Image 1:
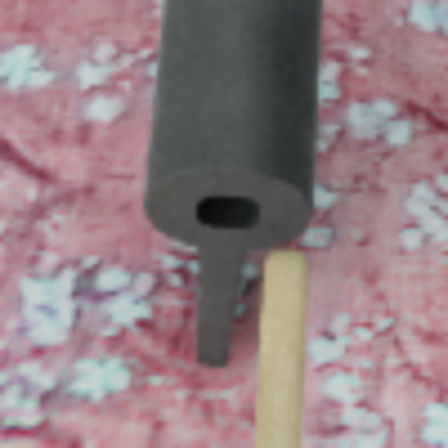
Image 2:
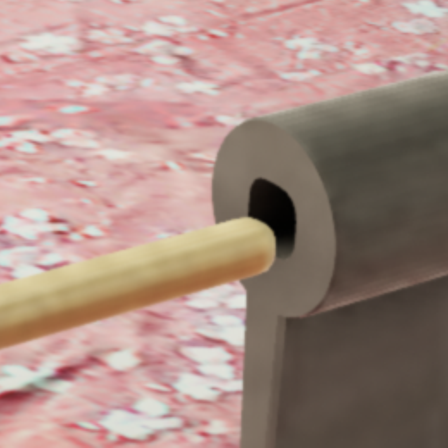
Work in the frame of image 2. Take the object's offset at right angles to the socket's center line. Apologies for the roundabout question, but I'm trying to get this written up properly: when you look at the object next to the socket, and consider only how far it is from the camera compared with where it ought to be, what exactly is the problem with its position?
It's too close to the camera

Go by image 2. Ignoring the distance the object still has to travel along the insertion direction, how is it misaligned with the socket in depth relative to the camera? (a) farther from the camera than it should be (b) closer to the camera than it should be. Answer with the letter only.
b

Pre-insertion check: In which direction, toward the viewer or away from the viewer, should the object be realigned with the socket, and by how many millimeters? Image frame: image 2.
Away from the viewer, 9.6 mm

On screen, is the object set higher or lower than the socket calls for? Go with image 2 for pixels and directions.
lower
